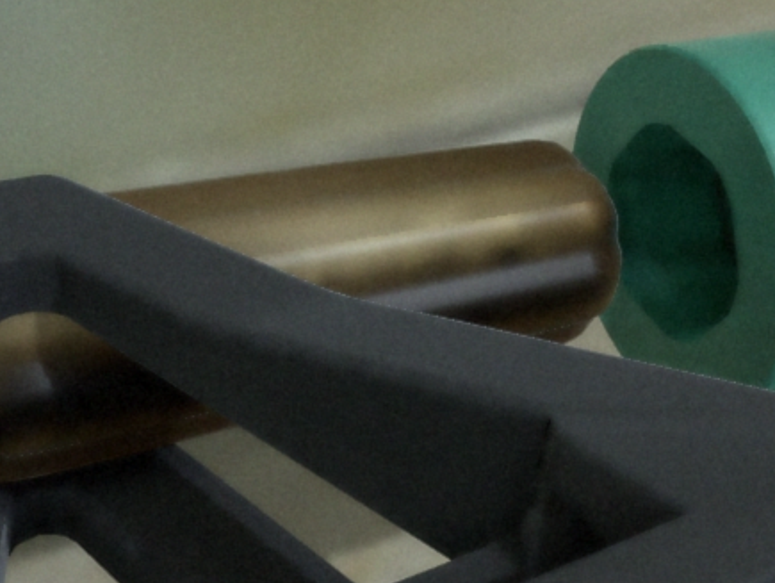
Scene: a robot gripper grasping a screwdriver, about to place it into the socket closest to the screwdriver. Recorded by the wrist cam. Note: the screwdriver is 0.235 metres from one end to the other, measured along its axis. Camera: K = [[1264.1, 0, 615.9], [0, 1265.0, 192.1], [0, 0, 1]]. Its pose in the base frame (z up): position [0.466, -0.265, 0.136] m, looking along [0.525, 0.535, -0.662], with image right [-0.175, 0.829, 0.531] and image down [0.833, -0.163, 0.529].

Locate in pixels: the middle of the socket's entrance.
[668, 233]

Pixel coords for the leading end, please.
[599, 232]

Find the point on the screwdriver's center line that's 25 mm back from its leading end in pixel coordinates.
[386, 271]

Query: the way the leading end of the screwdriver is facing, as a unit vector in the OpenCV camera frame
[0.85, -0.14, 0.51]

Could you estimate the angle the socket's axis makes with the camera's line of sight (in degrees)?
56

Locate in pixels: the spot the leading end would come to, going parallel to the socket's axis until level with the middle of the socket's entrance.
[653, 220]

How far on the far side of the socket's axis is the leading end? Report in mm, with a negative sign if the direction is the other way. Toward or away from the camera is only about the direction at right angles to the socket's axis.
2

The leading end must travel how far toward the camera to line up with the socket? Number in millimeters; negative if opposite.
2

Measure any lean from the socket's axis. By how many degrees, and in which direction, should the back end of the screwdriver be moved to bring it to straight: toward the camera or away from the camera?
2°, toward the camera

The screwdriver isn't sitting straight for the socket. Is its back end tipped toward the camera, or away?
Away

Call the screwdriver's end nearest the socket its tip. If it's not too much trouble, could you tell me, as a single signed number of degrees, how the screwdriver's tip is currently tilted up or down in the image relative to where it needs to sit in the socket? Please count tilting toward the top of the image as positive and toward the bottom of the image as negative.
-2°

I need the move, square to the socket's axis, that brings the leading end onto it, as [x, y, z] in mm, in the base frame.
[-0.2, 0.0, 3.0]

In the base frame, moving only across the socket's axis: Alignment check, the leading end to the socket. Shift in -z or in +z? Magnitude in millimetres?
3 mm +z

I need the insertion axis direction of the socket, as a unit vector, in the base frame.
[0.00, 1.00, 0.00]
